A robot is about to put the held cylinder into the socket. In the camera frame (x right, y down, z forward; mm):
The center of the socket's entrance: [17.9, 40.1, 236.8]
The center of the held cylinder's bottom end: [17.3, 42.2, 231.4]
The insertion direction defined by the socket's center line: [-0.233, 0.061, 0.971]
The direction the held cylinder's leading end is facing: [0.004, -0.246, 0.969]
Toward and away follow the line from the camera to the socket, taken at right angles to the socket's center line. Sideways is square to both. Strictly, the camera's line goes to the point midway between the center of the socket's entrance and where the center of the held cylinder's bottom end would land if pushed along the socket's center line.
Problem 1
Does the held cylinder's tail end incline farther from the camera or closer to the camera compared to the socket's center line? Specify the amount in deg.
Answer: 7 degrees closer

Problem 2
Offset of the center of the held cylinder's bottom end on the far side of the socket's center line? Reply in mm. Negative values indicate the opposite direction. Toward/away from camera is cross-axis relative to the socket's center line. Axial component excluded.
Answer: -1

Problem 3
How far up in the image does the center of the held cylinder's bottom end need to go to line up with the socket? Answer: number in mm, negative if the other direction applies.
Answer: 3

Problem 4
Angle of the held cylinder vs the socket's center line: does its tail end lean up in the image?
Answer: no
